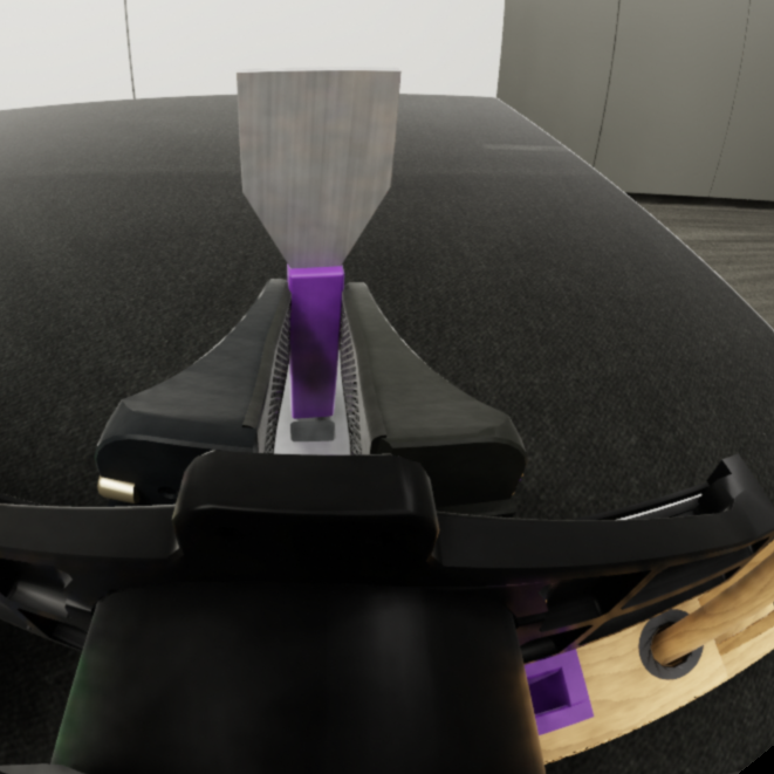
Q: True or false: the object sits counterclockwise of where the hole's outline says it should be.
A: True.
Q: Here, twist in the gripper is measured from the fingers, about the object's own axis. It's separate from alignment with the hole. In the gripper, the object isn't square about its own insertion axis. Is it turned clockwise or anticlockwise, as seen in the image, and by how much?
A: anticlockwise, 7°
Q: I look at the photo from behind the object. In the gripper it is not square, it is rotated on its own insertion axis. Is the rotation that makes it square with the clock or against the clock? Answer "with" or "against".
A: with
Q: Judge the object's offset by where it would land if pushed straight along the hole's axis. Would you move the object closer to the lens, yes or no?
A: Yes
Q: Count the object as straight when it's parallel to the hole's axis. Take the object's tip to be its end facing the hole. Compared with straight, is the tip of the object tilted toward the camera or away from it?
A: The tip is tilted 4° away from the camera.
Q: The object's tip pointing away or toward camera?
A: away
